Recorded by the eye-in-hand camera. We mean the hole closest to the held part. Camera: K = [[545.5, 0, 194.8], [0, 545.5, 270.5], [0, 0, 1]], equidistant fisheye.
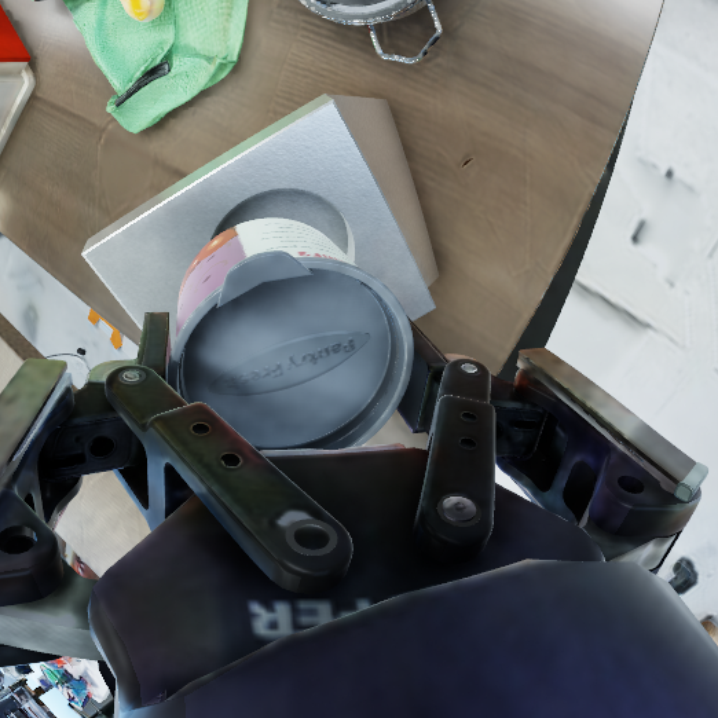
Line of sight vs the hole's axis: 26 deg
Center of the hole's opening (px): (282, 261)

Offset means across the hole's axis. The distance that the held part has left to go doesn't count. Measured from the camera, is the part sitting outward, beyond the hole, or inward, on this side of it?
Inward
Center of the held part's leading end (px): (266, 302)

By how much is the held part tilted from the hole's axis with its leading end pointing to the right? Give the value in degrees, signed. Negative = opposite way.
-3
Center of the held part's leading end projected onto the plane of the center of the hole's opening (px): (253, 250)

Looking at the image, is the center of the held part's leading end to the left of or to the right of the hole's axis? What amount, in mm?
Left, 10 mm

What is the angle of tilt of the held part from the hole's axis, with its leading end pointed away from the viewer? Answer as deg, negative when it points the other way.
+4
